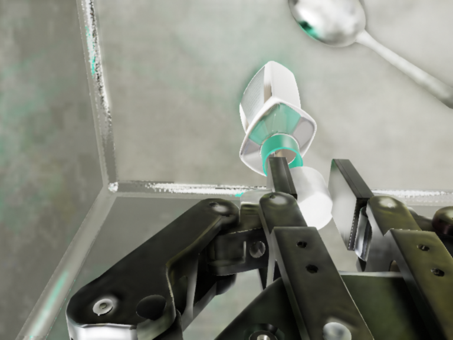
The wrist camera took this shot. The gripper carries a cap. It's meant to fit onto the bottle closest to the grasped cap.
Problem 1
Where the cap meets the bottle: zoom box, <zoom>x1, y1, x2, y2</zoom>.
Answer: <zoom>220, 110, 330, 220</zoom>
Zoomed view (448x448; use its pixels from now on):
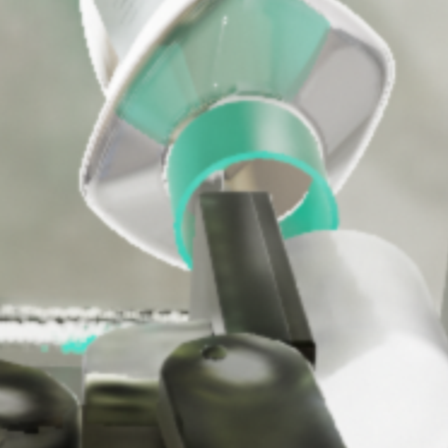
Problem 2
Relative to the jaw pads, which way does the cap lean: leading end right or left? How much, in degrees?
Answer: 2° left
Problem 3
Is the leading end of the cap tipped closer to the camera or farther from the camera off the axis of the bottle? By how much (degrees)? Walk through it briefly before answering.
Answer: If it were straight, the cap would be seen about 32° from end-on
It's seen about 38° from end-on
Its tail end leans 38 - 32 = 6° farther from the camera, so its leading end points closer to the camera
Final answer: 6° closer
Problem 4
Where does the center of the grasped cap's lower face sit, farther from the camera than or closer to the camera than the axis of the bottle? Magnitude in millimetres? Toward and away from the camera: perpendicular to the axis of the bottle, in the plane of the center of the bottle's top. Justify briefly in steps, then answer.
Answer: Leading end at [323, 316], bottle at [256, 225]
Gap along the axis ≈ 21.2 mm
Pushed straight on, it lands at [298, 227]
Its miss has a component of 12.2 px farther from the camera
Scale that way ≈ 7.1 px/mm
Offset = 12.2 / 7.1 = 1.7 mm
Final answer: 1.7 mm farther
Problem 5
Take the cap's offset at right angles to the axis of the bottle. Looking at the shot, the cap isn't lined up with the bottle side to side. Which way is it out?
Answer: Right
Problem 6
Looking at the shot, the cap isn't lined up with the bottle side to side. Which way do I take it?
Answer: Left
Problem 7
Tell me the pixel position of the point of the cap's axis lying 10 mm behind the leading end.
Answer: [340, 371]
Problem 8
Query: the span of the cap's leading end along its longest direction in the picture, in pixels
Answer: 212
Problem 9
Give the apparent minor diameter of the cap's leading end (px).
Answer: 165
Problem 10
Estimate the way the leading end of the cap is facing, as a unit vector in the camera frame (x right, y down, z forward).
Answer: [-0.03, -0.55, 0.83]
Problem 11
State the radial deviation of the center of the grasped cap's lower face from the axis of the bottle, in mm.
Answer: 5.2
